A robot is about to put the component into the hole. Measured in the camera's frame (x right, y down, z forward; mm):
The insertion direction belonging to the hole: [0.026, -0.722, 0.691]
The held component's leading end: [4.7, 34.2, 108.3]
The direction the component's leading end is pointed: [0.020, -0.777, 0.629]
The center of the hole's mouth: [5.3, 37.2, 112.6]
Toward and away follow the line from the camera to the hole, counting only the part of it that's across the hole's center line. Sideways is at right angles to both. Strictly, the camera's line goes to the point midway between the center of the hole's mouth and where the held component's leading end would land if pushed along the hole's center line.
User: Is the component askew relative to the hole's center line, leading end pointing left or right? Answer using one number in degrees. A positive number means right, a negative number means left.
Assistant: 0

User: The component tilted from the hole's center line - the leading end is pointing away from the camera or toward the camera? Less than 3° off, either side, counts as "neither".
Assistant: Toward

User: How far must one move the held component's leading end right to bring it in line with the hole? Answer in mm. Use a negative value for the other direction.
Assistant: +0.4

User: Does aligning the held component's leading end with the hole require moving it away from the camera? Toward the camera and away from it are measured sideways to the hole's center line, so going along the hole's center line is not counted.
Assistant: Yes
